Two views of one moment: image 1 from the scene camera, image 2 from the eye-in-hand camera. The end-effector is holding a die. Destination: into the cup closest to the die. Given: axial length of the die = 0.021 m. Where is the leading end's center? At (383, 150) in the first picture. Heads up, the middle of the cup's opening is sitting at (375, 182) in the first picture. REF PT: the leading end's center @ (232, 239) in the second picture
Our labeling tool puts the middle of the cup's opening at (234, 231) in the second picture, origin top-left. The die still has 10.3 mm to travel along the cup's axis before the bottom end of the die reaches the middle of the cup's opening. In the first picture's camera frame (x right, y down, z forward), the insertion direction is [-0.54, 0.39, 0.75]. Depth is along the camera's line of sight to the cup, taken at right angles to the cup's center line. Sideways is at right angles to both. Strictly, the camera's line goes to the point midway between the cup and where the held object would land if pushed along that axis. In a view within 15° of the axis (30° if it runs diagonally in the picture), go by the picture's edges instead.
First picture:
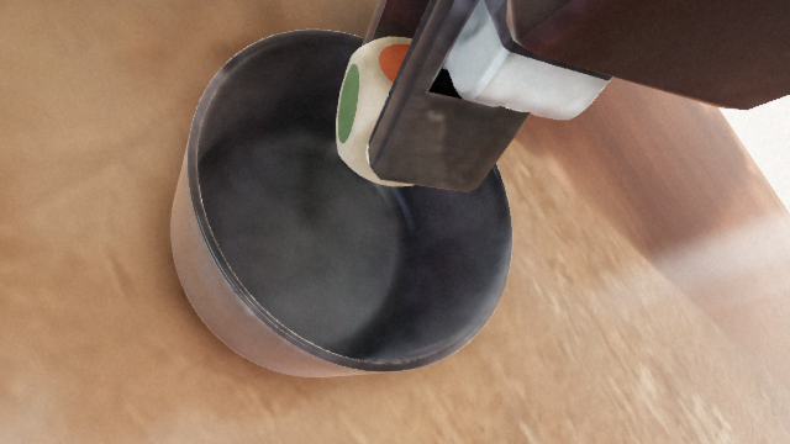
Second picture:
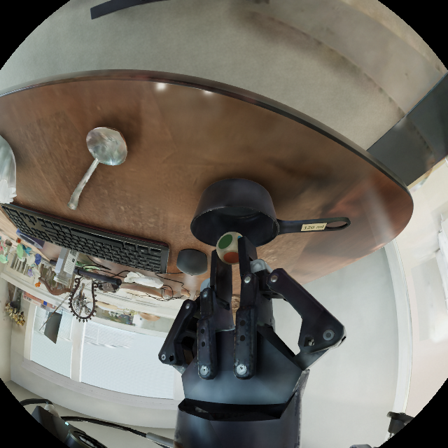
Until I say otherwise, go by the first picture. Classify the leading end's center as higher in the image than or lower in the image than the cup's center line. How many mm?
Higher, 4.0 mm
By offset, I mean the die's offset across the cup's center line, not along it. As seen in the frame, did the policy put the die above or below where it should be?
Above
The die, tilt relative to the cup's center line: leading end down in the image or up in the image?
Down
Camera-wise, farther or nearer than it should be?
Nearer
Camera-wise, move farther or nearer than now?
Farther
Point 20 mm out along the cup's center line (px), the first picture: (426, 138)
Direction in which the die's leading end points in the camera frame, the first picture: [-0.31, 0.60, 0.74]
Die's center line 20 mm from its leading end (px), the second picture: (232, 256)
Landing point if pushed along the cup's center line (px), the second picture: (232, 229)
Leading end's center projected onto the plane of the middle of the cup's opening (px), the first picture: (359, 172)
